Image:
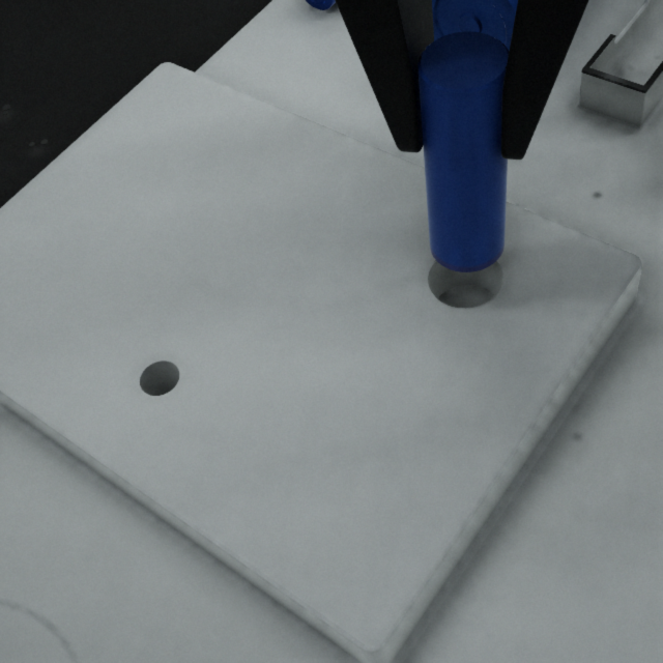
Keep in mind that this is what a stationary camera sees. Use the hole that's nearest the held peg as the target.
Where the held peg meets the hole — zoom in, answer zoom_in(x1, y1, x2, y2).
zoom_in(250, 0, 620, 370)
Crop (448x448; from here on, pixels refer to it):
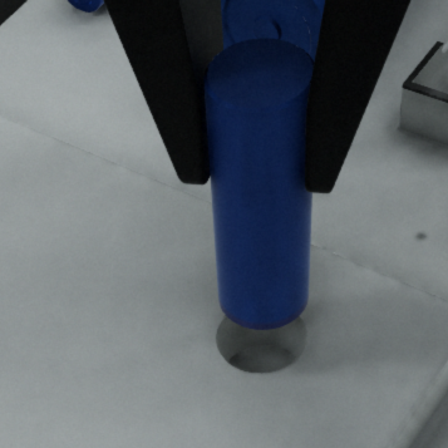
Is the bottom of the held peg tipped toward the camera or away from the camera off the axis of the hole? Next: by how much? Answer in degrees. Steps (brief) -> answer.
If it were straight, the held peg would be seen about 40° from end-on
It's seen about 40° from end-on
Its top leans 40 - 40 = 0°
Final answer: 0°
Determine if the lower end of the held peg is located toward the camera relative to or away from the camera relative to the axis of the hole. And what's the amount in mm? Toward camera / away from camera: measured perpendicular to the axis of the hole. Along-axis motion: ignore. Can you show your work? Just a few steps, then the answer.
Bottom at (263, 296), hole at (261, 336)
Gap along the axis ≈ 12.5 mm
Pushed straight in, it lands at (265, 339)
Its miss has a component of 3.0 px toward the camera
Scale that way ≈ 4.22 px/mm
Offset = 3.0 / 4.22 = 0.7 mm
Final answer: Toward, 0.7 mm
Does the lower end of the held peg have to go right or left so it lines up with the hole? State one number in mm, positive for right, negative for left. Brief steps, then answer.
Bottom at (263, 296), hole at (261, 336)
Gap along the axis ≈ 12.5 mm
Pushed straight in, it lands at (265, 339)
Its miss has a component of 3.8 px right
Scale that way ≈ 5.38 px/mm
Offset = 3.8 / 5.38 = 0.7 mm
Final answer: -0.7
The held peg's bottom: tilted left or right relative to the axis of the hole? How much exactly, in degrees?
0°
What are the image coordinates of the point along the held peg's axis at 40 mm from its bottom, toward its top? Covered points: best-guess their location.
(257, 125)
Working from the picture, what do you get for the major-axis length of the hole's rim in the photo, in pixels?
90 px
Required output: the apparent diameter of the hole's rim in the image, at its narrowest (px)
70 px
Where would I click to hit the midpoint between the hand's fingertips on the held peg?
(270, 175)
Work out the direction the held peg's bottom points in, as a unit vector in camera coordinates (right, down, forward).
[0.14, 0.56, 0.81]
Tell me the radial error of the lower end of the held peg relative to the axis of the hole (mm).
1.0 mm
